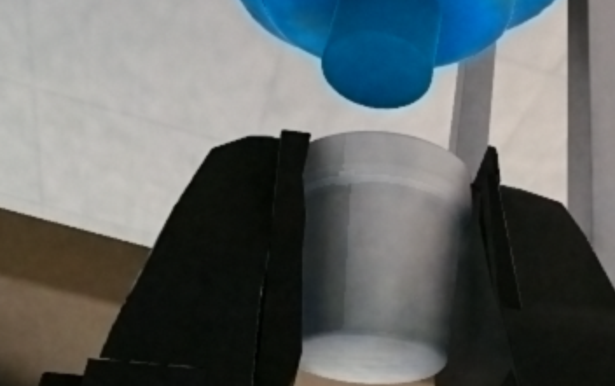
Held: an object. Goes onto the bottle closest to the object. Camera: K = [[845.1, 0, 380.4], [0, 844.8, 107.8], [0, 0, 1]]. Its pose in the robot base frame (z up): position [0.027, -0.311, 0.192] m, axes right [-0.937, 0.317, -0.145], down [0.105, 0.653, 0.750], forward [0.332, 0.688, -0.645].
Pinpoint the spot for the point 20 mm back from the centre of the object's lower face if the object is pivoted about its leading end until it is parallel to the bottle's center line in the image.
(352, 318)
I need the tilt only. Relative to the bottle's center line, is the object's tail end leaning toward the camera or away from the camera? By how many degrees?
Away, 6 degrees
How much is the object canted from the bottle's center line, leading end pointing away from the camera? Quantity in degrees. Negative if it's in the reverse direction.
-6
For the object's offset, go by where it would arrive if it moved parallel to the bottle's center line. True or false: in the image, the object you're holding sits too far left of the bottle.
False
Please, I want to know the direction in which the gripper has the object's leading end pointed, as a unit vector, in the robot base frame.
[0.05, -0.14, -0.99]
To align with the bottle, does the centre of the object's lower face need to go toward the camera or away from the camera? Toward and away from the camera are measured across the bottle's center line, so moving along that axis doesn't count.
Toward
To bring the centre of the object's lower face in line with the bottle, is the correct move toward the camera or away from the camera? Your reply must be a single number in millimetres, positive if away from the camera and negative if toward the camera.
-5.5
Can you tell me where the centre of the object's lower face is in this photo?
(377, 179)
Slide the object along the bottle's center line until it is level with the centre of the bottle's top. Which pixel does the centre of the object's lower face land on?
(391, 103)
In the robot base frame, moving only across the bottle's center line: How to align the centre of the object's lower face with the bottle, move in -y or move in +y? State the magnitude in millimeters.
-y, 6.2 mm
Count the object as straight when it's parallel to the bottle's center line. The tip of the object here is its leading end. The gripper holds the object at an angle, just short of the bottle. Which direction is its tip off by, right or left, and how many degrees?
Left, 6 degrees
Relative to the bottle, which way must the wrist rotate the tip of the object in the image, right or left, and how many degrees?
Right, 6 degrees
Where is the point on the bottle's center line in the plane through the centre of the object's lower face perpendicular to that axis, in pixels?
(360, 150)
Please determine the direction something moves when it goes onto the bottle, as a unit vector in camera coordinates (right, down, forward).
[0.14, -0.75, 0.65]
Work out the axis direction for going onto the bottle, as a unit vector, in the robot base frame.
[0.00, 0.00, -1.00]
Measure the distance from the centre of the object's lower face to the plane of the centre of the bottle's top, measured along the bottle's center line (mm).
13.4 mm
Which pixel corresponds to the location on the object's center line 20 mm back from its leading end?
(367, 327)
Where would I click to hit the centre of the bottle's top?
(375, 73)
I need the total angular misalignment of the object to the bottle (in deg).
8 degrees
